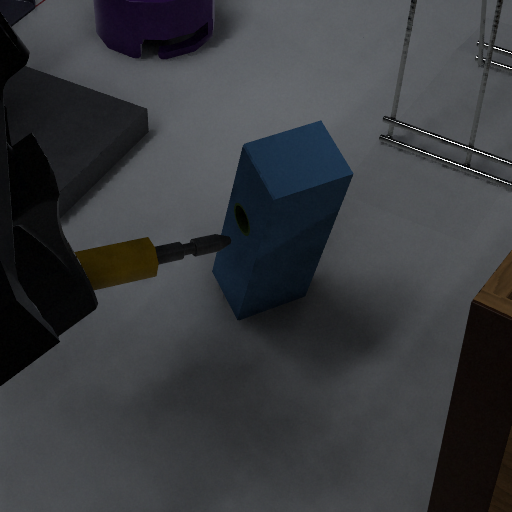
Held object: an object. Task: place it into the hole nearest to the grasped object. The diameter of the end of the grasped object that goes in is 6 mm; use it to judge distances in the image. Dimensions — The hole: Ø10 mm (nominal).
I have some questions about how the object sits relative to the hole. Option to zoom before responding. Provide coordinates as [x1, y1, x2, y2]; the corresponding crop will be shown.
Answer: [140, 160, 310, 330]
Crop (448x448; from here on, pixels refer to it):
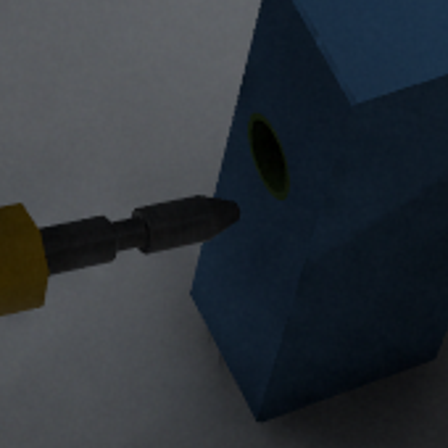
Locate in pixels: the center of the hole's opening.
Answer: (268, 156)
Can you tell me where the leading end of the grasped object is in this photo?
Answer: (237, 210)
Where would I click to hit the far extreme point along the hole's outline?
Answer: (256, 160)
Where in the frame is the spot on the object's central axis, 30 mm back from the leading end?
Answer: (21, 256)
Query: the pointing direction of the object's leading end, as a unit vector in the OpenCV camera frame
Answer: [0.87, -0.19, 0.45]
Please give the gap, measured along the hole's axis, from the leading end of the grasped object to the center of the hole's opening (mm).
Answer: 9 mm
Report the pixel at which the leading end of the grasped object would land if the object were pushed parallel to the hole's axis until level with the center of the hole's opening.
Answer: (297, 190)
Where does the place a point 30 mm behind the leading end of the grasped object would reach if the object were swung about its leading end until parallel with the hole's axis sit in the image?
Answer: (20, 283)
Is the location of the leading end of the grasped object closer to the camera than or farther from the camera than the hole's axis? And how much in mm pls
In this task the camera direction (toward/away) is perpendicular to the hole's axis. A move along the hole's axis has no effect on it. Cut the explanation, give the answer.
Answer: closer, 6 mm
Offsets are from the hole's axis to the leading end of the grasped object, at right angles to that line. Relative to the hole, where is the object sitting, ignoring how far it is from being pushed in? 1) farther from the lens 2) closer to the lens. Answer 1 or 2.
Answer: 2
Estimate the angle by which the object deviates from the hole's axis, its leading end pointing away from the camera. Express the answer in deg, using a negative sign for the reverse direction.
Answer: 7
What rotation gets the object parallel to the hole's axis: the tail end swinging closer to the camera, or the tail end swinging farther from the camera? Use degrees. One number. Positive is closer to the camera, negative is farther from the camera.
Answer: -7
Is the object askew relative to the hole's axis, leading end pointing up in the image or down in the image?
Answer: down
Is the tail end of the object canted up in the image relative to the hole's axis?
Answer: yes
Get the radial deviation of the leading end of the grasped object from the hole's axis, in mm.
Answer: 8 mm
